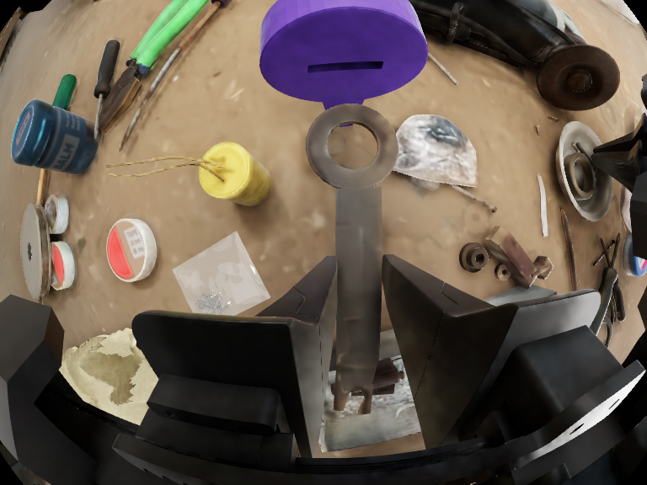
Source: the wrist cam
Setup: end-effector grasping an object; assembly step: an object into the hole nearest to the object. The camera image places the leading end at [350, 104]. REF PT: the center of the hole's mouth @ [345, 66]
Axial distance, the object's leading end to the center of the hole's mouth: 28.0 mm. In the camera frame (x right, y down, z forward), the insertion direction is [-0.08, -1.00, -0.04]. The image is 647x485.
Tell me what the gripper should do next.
Swing the object's rear end 4° right, pivoting on its leading end. Move the object 8.7 mm to the far side. Then slide it straight in.
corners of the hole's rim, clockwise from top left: [306, 65], [383, 61], [381, 68], [307, 73]
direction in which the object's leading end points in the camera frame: [-0.01, -1.00, -0.05]
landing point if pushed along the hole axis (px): [343, 56]
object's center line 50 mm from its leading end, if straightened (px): [362, 216]
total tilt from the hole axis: 4°
